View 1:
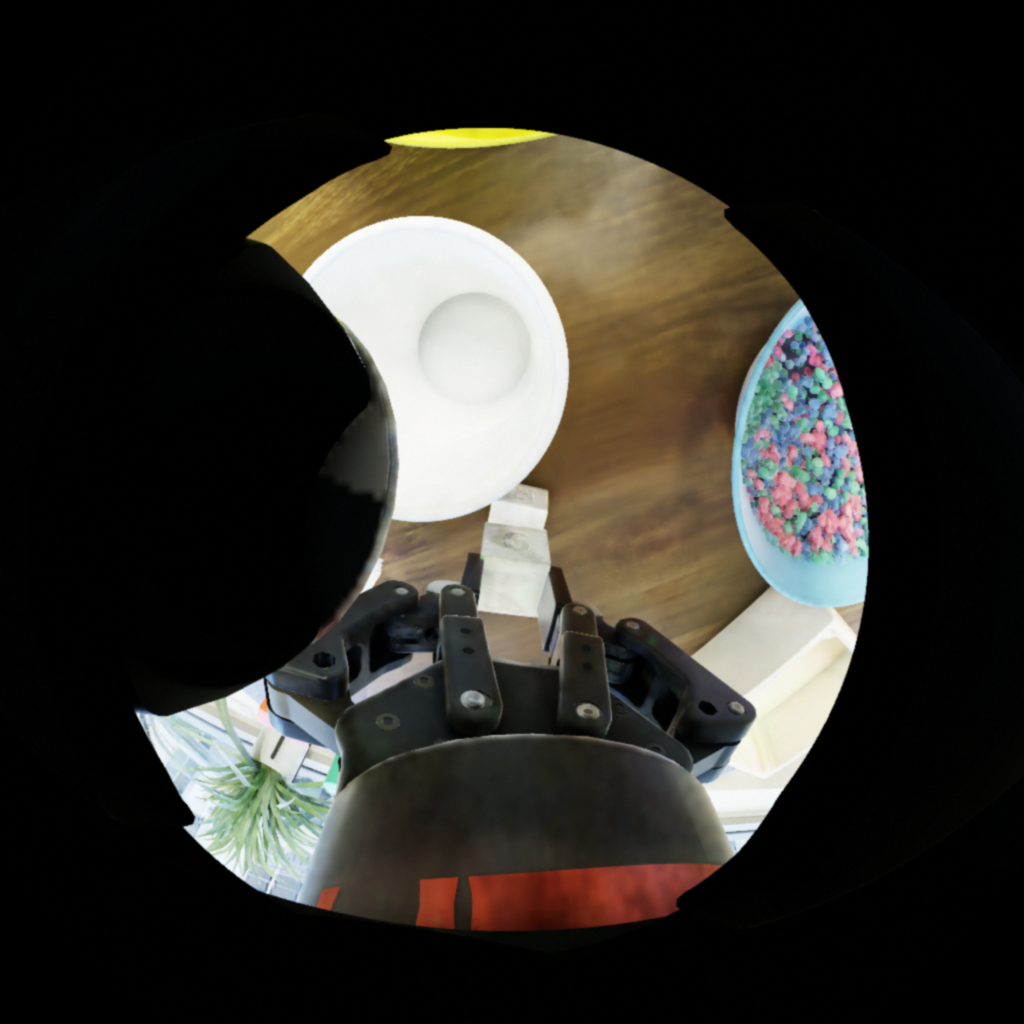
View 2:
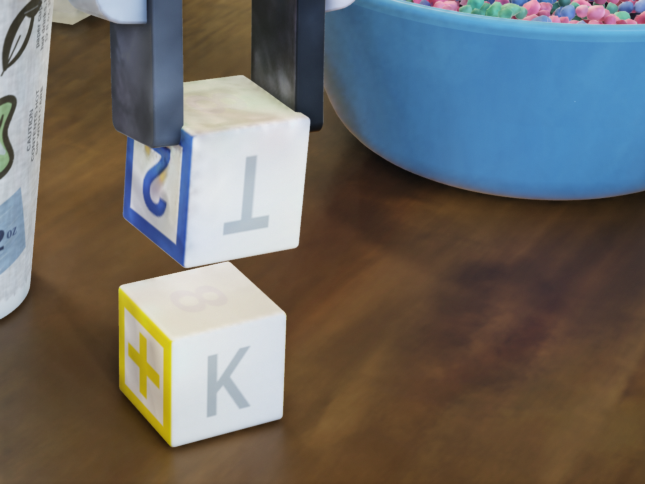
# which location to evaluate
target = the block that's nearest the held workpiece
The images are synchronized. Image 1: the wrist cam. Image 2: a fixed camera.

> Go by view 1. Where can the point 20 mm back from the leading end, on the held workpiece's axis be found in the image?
(510, 574)
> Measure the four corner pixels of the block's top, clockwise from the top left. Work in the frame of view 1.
(491, 498), (548, 511), (536, 558), (482, 547)
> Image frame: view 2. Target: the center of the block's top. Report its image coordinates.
(201, 298)
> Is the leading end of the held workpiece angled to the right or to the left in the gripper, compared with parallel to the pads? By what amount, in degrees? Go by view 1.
0°
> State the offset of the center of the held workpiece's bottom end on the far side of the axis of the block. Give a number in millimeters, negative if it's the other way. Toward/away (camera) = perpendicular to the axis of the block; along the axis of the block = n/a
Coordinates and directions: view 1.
+2.6
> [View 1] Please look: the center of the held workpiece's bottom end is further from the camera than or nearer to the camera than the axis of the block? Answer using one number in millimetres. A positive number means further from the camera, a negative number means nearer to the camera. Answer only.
+2.6
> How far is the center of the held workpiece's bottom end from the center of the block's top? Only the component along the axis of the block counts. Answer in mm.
17.7 mm
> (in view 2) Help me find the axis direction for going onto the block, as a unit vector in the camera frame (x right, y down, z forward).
[-0.04, 0.89, 0.45]
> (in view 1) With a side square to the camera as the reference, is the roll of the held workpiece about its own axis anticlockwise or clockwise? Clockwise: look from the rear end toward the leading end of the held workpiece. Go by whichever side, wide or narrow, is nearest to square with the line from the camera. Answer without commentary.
Clockwise
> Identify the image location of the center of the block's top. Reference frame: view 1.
(514, 529)
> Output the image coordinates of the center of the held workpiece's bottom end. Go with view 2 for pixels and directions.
(209, 233)
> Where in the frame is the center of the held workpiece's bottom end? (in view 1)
(511, 551)
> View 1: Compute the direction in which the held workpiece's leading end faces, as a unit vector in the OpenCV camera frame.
[0.02, -0.43, 0.90]
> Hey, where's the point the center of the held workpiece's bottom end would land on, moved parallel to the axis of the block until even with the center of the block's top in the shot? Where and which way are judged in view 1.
(514, 534)
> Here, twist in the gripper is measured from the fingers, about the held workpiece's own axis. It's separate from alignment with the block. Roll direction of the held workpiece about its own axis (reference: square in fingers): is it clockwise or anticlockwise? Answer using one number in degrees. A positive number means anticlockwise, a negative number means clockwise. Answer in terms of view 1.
+3
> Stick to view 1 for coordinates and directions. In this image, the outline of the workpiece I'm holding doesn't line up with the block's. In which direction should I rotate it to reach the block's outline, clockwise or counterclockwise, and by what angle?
Clockwise, 3°.
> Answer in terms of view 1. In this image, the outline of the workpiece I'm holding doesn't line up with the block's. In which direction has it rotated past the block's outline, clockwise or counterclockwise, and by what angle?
Counterclockwise, 3°.
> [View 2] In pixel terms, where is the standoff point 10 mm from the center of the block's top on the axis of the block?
(202, 259)
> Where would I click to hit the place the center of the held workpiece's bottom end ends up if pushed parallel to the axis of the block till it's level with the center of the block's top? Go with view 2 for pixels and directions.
(209, 302)
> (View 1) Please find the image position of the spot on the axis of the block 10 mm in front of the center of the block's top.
(513, 539)
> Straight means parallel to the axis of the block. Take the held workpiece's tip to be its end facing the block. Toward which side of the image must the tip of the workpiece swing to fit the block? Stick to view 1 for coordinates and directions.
Right
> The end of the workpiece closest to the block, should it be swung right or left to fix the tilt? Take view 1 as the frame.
It should be swung right.
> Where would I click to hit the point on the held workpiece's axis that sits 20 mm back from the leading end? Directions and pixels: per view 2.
(215, 151)
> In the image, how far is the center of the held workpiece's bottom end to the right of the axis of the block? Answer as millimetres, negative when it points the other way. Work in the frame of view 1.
+0.4
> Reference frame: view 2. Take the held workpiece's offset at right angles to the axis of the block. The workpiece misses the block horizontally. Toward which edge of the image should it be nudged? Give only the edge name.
left
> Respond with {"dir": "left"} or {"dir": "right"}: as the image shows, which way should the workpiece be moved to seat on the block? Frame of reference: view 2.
{"dir": "left"}
